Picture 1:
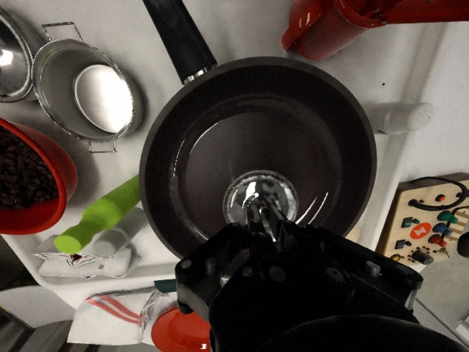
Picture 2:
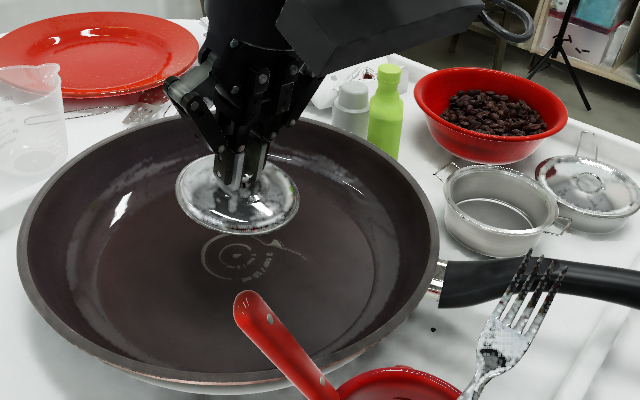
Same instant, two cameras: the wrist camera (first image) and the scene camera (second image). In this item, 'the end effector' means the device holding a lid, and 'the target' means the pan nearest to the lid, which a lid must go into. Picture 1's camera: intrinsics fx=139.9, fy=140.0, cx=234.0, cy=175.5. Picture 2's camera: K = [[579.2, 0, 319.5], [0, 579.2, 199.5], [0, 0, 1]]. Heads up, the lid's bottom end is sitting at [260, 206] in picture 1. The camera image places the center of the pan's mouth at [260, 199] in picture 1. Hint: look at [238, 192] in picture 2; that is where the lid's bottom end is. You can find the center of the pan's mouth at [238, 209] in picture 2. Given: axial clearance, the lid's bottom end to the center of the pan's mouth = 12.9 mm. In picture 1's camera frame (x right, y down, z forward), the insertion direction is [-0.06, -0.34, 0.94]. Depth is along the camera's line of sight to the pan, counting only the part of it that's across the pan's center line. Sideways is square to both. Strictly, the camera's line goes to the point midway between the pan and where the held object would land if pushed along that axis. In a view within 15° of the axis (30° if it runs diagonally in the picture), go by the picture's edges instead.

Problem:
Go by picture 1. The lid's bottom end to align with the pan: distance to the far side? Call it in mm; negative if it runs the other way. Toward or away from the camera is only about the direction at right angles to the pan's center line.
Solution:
-1.8

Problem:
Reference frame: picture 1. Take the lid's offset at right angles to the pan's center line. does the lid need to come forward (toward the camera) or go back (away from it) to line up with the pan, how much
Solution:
forward, 1.8 mm

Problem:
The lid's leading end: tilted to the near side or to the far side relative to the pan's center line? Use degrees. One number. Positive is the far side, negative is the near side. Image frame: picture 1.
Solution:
9

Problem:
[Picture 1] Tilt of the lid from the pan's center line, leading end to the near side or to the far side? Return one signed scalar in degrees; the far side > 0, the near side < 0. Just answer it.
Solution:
9

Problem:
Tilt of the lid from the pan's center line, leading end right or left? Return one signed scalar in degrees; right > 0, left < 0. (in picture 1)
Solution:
0

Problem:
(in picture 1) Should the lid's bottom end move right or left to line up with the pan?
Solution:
Right

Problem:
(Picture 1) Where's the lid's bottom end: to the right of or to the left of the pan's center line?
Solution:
Left

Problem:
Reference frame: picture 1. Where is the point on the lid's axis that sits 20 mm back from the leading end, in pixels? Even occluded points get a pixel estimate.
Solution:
[263, 213]

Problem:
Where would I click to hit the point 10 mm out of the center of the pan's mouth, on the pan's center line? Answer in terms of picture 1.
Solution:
[262, 202]

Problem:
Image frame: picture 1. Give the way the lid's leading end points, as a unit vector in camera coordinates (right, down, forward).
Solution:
[0.01, -0.20, 0.98]

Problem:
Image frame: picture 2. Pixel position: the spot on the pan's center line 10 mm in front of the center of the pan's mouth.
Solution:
[238, 199]

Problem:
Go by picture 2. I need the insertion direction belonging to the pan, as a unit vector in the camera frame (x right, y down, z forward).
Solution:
[-0.06, 0.79, 0.61]

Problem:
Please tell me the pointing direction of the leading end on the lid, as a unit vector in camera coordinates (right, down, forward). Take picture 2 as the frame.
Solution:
[-0.21, 0.74, 0.64]

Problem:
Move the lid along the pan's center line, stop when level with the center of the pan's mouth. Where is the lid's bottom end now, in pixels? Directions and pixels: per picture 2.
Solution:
[238, 205]

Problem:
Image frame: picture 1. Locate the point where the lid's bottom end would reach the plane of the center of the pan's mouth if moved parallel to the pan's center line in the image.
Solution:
[258, 201]

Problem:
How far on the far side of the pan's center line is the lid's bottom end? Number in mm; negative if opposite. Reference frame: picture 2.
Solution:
4.6
